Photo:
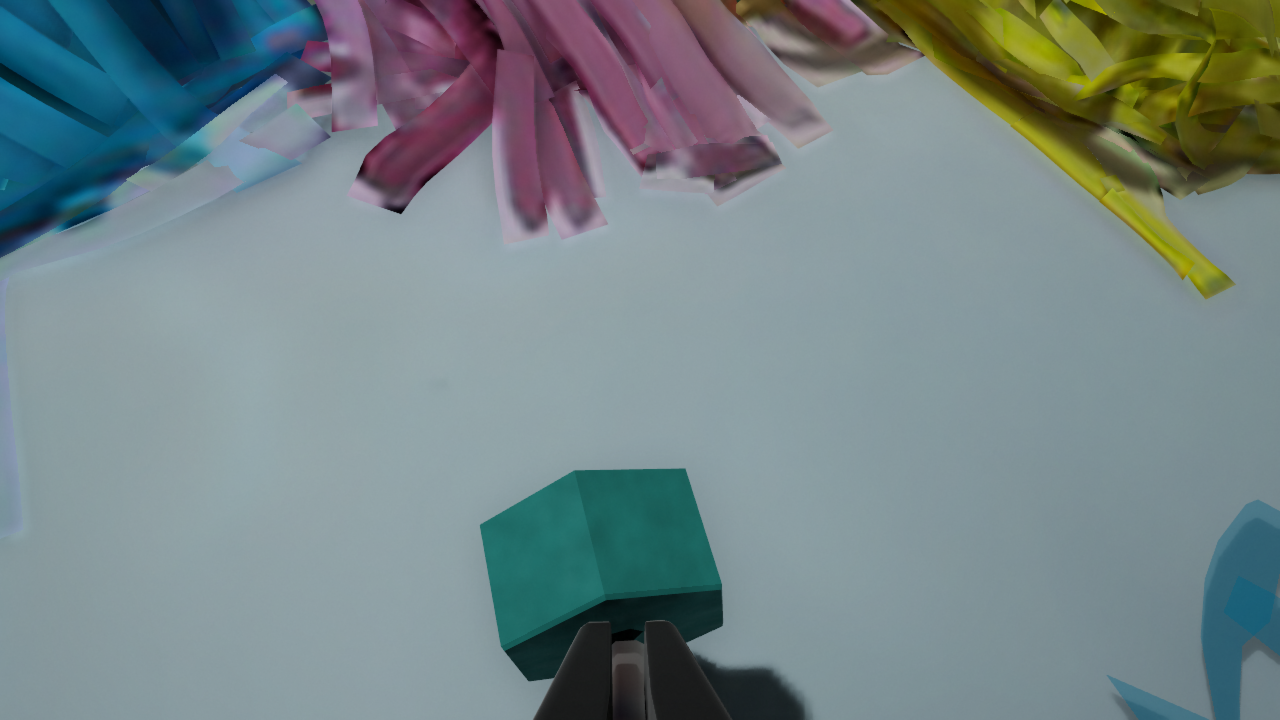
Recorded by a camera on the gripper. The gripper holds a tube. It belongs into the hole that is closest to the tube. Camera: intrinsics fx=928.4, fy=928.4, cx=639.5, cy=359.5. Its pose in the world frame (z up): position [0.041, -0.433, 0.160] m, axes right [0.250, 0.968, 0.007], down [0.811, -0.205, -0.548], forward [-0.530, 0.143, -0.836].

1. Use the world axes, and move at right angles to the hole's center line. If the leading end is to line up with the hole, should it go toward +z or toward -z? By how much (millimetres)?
-z, 3.2 mm
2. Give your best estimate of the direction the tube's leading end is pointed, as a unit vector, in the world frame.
[-0.97, 0.23, -0.09]
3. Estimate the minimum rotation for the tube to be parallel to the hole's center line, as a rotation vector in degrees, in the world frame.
[0, 5, 14]
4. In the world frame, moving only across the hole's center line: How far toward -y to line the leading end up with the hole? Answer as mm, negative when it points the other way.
0.4
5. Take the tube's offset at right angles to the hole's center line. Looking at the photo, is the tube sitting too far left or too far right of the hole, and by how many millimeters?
Too far right, 0.6 mm
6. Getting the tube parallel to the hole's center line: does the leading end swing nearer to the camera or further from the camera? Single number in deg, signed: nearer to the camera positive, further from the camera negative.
6
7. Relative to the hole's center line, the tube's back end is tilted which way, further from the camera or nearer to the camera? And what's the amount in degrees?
nearer, 6°
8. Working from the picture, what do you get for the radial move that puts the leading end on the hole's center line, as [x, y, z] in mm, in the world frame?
[0.0, -0.4, -3.2]
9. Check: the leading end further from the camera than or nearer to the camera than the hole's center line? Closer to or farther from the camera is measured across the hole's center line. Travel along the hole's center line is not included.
nearer
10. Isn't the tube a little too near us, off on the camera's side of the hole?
Yes
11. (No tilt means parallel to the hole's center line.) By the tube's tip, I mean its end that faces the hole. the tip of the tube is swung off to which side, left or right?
right
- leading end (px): (627, 647)
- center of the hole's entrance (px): (620, 637)
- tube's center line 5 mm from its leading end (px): (628, 689)
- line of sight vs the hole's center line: 74°
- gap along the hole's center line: 2.3 mm
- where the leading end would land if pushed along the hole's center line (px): (623, 629)
